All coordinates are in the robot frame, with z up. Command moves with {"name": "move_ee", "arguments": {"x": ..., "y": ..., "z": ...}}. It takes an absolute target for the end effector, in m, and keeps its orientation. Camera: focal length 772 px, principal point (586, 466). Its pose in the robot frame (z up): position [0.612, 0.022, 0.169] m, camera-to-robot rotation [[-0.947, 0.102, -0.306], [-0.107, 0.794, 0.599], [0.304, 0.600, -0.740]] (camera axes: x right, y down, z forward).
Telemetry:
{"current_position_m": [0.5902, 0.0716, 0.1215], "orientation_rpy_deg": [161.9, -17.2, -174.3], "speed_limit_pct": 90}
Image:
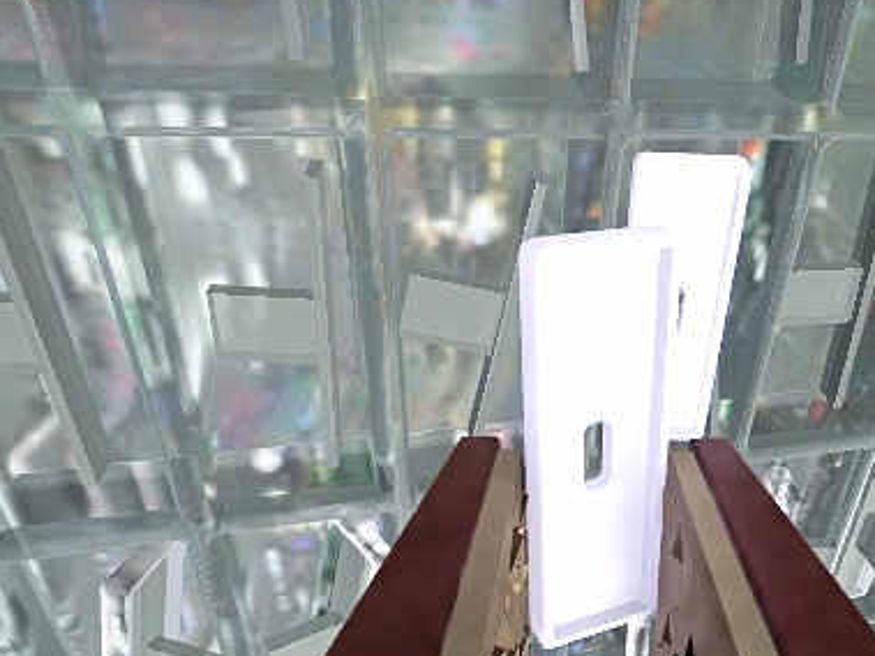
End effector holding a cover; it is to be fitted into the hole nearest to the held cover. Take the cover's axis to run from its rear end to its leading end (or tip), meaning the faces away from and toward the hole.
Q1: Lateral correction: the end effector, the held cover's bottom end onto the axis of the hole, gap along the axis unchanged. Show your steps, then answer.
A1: Now at [0.5902, 0.0716, 0.1215]
Move by [0.0025, 0.0024, 0.0000]
x: 0.5902 + 0.0025 = 0.5927
y: 0.0716 + 0.0024 = 0.0740
z: 0.1215 + 0.0000 = 0.1215
So: {"name": "move_ee", "arguments": {"x": 0.5927, "y": 0.0740, "z": 0.1215}}

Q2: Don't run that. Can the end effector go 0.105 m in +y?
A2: {"name": "move_ee", "arguments": {"x": 0.5902, "y": 0.1766, "z": 0.1215}}
